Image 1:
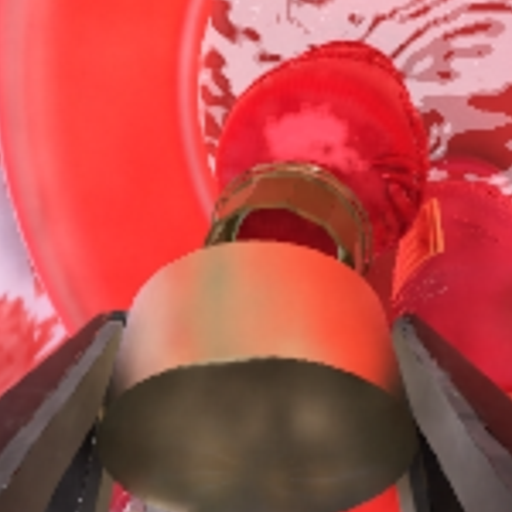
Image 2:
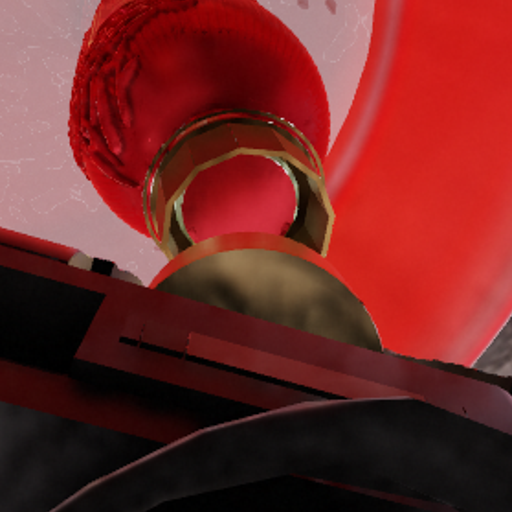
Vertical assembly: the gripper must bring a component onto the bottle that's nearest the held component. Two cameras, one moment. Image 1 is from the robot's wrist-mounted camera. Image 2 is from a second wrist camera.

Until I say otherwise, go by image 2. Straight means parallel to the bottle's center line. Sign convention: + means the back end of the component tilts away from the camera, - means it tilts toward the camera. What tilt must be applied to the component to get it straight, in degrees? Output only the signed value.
+19

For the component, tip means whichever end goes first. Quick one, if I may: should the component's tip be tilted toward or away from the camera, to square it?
Toward

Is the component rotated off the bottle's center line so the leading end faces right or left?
right

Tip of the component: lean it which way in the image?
Left

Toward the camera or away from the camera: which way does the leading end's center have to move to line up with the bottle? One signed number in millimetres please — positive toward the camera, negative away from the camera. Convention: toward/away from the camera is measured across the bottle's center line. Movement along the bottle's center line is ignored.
6.1

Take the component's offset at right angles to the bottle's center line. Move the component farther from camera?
No
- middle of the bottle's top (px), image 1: [275, 276]
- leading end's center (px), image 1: [256, 334]
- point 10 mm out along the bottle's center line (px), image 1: [266, 299]
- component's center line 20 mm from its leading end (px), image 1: [256, 442]
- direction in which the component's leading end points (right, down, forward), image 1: [0.00, -0.54, 0.84]
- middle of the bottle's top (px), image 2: [249, 230]
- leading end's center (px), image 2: [249, 346]
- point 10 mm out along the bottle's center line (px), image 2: [257, 249]
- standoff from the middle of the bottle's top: 35.3 mm
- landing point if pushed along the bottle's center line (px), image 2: [222, 265]
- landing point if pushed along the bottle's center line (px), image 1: [291, 243]

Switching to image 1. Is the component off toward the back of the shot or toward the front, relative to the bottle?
Toward the front

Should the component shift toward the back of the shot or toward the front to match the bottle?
Toward the back

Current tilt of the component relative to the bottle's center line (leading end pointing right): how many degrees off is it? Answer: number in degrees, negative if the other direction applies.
-17

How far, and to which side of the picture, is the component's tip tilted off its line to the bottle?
17° to the left
